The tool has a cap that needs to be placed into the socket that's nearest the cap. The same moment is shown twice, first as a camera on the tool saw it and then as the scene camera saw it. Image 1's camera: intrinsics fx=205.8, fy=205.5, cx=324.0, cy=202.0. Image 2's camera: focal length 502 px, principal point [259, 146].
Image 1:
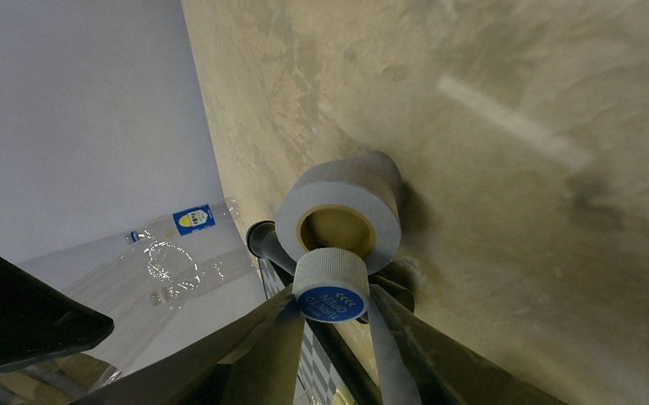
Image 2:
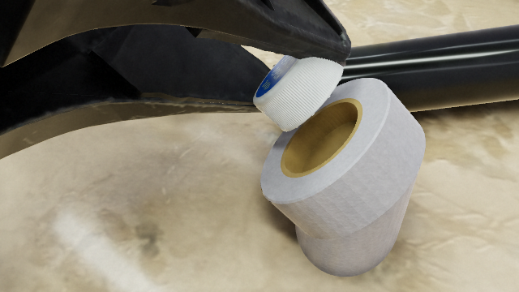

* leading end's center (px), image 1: [331, 270]
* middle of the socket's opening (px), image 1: [334, 237]
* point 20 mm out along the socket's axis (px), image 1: [326, 275]
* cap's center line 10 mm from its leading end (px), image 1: [330, 292]
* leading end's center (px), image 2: [312, 98]
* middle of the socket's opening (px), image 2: [319, 136]
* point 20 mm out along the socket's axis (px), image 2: [280, 96]
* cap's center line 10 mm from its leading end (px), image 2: [291, 79]
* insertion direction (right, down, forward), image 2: [0.67, 0.64, 0.37]
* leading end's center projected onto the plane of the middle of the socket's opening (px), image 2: [327, 114]
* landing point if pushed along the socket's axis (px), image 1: [333, 256]
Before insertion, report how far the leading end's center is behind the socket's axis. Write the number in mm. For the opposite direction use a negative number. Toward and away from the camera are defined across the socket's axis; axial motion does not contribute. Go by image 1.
12
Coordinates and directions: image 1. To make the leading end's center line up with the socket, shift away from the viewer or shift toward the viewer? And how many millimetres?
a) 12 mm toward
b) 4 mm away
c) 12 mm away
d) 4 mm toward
a
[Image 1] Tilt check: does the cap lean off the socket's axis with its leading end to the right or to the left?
left
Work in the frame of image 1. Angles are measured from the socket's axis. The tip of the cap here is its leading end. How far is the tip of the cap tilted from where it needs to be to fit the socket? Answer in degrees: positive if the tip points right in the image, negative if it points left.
-8°
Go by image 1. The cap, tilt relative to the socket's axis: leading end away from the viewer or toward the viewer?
toward
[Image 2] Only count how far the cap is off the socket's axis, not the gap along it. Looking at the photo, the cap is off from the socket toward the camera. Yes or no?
No
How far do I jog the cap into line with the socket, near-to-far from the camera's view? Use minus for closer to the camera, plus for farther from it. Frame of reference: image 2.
-9 mm
